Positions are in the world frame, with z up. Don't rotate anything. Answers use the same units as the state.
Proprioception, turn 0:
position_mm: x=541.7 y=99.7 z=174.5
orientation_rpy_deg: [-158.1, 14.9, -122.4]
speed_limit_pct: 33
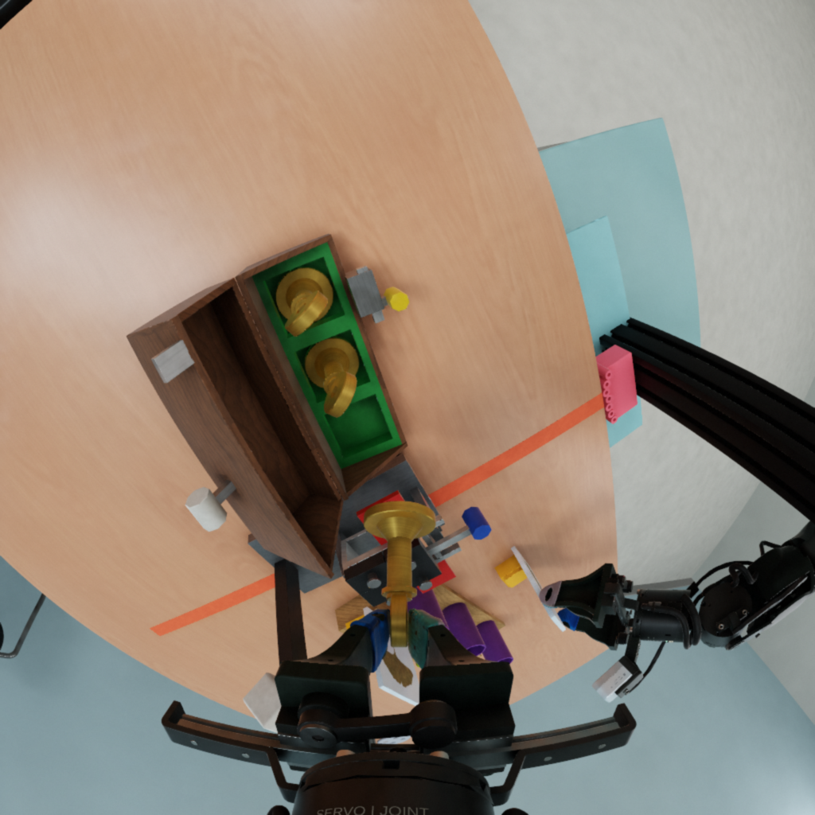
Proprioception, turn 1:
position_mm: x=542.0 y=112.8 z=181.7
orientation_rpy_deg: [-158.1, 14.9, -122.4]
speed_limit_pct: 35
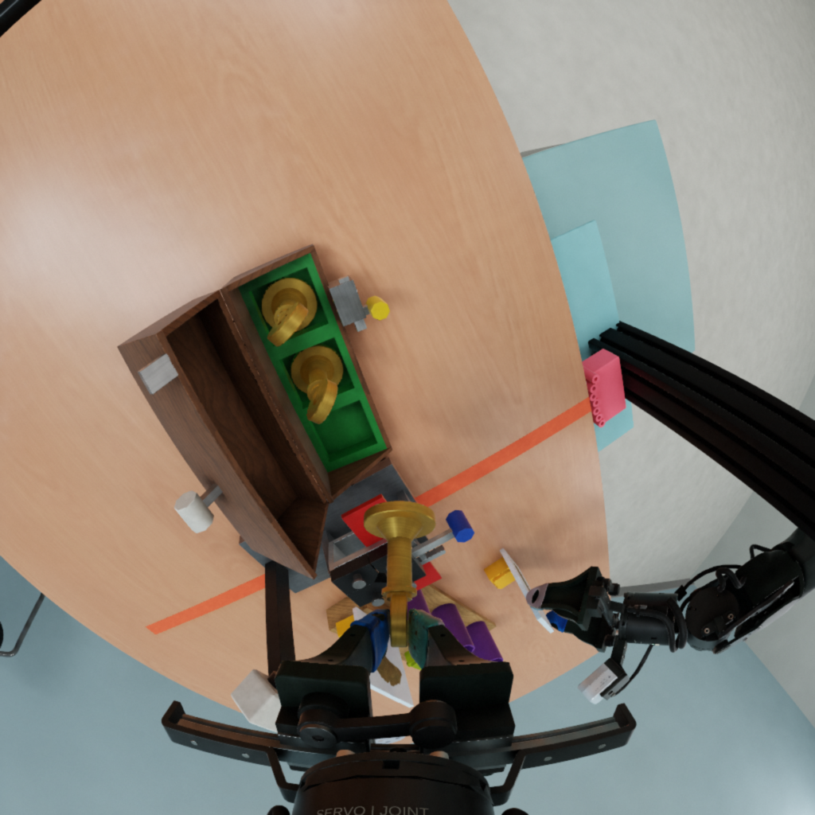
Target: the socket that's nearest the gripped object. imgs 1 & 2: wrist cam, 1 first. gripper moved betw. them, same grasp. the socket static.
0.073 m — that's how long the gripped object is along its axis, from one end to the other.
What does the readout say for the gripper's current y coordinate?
112.8 mm

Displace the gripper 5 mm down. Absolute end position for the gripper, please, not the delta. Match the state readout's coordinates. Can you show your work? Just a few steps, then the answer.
Now at x=542.0 y=112.8 z=181.7
Move by x=0.0 y=0.0 z=-5.0
x: 542.0 + 0.0 = 542.0
y: 112.8 + 0.0 = 112.8
z: 181.7 - 5.0 = 176.7
Final answer: x=542.0 y=112.8 z=176.7

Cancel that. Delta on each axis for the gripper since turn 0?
x=0.3 y=13.1 z=7.2
